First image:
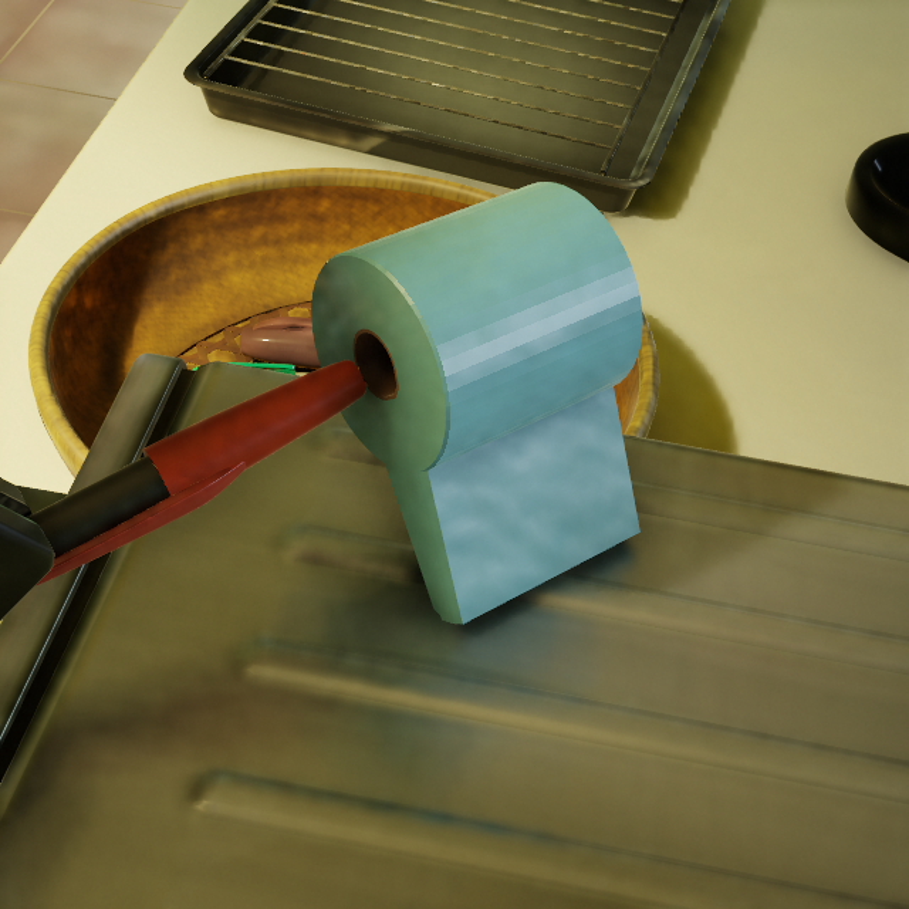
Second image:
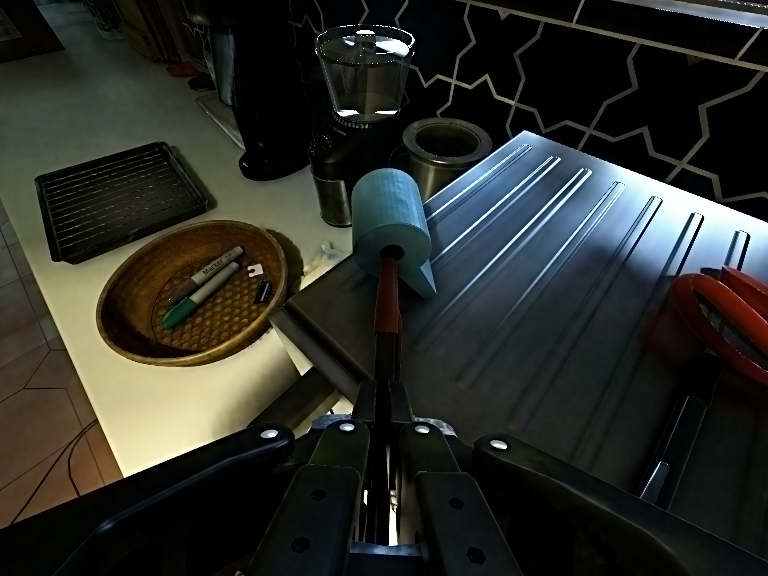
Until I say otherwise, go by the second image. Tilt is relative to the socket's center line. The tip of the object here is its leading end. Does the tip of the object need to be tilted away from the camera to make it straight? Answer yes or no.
yes
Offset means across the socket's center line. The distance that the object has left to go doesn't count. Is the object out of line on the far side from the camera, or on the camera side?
On the far side from the camera, 2 mm.
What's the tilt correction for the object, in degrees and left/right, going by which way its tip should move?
8° left
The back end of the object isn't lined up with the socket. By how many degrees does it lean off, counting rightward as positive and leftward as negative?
-8°
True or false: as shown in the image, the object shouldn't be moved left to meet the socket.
True
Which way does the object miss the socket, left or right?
left
